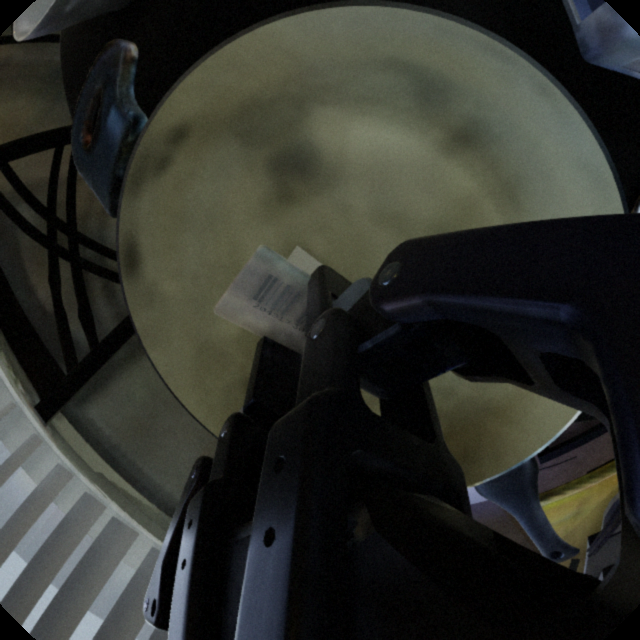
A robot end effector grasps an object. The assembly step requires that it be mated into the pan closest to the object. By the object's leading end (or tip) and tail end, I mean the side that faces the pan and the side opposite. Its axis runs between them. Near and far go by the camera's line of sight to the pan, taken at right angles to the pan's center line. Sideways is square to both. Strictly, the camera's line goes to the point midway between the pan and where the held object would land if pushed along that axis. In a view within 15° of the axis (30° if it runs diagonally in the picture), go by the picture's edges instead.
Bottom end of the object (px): (319, 324)
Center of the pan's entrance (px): (337, 335)
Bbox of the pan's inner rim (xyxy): [120, 8, 629, 497]
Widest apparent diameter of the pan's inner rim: 517 px
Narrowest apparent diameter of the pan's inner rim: 481 px
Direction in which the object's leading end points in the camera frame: [-0.11, -0.59, 0.80]
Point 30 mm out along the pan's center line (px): (317, 379)
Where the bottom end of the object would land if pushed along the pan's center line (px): (329, 308)

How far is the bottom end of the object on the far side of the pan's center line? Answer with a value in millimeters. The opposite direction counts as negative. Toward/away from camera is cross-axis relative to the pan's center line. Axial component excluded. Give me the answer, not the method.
-10.1

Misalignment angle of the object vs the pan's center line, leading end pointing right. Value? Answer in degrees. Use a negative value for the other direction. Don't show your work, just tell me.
-23.7
